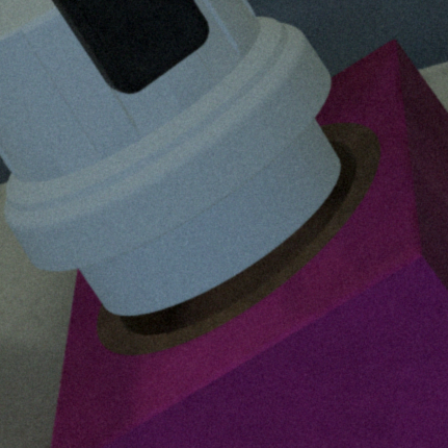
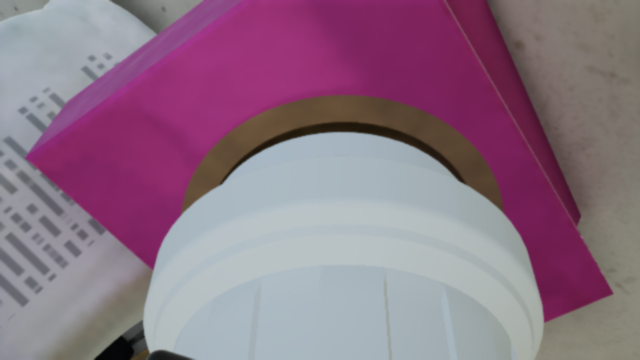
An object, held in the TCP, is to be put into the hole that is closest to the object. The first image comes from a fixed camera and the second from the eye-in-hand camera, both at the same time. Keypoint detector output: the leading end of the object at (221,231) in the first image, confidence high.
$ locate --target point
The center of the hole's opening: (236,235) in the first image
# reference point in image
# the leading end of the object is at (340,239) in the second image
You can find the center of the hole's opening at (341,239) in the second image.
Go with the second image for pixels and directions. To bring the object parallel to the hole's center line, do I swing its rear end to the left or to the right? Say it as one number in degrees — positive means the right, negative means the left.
1
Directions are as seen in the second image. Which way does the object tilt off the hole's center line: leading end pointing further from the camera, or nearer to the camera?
Nearer
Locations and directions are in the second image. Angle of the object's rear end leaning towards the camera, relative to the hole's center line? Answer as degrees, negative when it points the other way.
-5
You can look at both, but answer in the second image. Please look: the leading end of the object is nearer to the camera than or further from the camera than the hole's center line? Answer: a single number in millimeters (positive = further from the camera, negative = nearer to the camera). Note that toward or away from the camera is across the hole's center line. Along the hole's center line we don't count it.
-3.0
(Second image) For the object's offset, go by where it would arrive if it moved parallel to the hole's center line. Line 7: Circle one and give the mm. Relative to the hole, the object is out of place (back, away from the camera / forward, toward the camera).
Forward, toward the camera, 3.0 mm
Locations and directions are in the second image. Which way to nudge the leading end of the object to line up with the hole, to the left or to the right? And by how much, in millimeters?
0.3 mm right
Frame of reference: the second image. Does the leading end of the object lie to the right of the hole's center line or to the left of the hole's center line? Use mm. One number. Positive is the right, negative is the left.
-0.3
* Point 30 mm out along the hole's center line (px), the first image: (153,127)
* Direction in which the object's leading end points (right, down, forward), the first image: [0.51, 0.81, 0.28]
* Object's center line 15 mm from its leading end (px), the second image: (341,293)
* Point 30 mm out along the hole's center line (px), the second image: (346,343)
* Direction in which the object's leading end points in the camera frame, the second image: [0.02, -0.64, 0.77]
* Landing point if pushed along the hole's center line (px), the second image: (340,229)
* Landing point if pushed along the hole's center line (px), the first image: (230,244)
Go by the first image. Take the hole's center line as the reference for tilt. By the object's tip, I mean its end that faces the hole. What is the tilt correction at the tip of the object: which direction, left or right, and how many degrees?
Right, 5°
